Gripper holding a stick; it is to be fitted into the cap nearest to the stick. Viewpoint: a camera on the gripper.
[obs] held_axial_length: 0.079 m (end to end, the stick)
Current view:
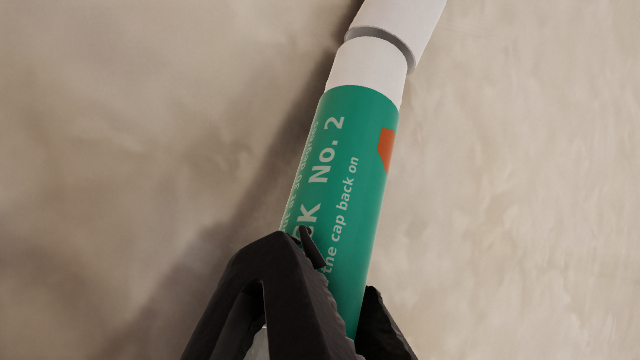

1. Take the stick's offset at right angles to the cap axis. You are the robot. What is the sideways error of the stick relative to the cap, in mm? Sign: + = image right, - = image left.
-0.6 mm
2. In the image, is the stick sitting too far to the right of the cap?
No
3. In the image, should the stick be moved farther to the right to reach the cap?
Yes
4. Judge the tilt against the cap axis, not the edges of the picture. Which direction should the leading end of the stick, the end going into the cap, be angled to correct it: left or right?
right
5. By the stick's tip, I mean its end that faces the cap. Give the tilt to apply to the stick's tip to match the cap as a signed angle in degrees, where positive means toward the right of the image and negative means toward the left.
+10°
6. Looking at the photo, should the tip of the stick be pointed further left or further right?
It should be pointed further right.
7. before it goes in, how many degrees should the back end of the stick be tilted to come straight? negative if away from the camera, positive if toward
-12°
